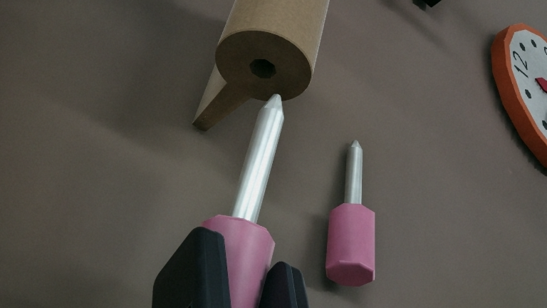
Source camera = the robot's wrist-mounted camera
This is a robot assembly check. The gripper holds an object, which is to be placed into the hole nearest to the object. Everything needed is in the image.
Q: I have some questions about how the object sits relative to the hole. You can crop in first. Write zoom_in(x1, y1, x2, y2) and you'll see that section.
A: zoom_in(180, 0, 360, 180)
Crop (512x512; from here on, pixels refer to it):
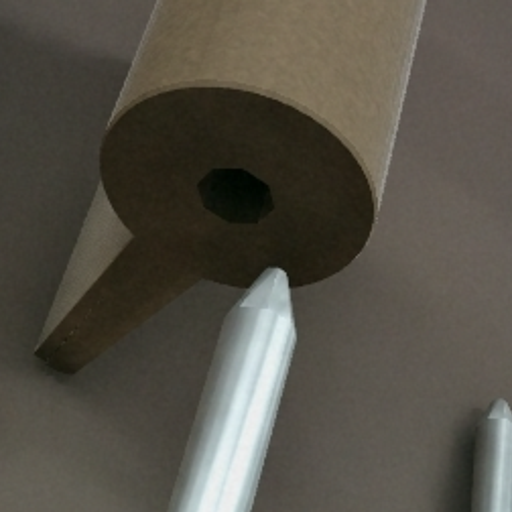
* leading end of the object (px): (276, 272)
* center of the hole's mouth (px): (235, 196)
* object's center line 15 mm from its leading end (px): (241, 394)
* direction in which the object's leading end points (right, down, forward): [0.23, -0.86, 0.46]

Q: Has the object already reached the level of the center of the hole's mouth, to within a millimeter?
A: no
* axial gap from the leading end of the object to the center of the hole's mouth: 0.8 cm
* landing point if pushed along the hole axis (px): (292, 214)

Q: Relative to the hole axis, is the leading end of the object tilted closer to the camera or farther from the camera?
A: closer

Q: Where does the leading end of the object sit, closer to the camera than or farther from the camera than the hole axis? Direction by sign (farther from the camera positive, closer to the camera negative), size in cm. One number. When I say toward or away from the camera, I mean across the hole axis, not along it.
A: 0.0
